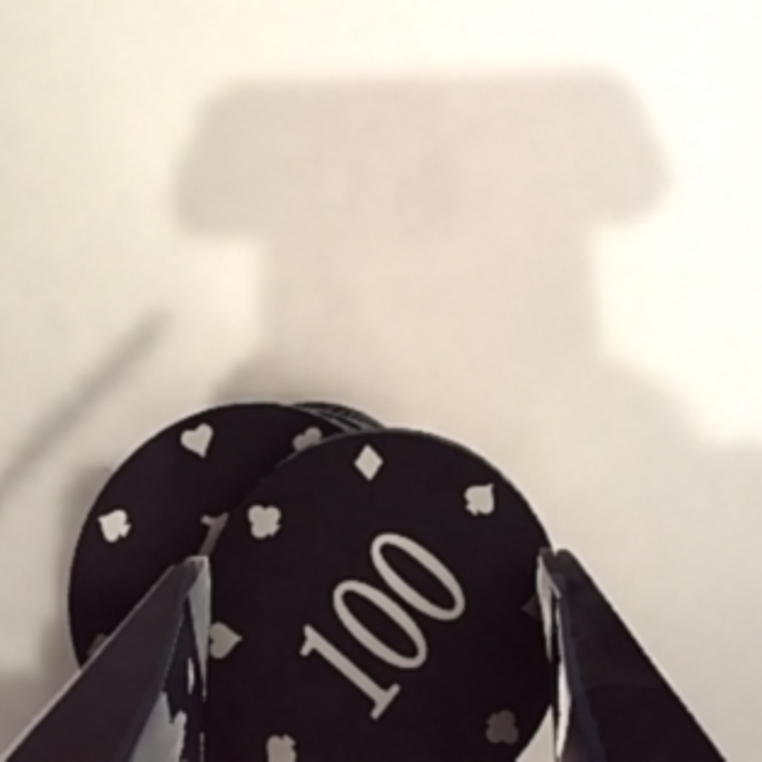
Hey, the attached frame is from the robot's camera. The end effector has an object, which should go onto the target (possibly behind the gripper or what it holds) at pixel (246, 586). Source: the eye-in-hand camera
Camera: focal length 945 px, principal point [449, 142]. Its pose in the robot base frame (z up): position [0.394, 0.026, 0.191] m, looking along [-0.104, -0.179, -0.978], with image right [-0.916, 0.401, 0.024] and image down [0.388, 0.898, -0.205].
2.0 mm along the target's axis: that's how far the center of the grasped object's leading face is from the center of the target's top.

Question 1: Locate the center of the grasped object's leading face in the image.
[383, 612]

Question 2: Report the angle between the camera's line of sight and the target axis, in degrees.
16

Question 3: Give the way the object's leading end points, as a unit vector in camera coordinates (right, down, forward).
[-0.01, 0.11, 0.99]

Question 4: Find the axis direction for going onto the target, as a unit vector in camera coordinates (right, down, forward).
[-0.02, 0.21, 0.98]

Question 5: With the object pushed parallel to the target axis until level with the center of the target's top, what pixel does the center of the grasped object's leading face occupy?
[384, 607]

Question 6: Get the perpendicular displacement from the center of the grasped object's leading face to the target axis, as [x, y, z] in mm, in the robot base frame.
[12.8, -8.0, 0.0]

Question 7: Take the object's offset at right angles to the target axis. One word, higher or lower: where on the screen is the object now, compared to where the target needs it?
lower

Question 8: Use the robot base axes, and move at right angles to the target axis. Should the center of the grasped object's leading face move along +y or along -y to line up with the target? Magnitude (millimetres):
8.0 mm -y

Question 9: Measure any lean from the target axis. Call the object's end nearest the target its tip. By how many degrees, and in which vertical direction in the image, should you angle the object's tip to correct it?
5° down

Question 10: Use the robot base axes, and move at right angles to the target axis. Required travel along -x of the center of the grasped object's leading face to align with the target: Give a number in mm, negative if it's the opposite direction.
-12.8

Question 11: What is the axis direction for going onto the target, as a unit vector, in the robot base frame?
[0.00, 0.00, -1.00]

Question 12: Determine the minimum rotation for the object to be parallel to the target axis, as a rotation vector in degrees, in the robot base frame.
[5, -3, 0]
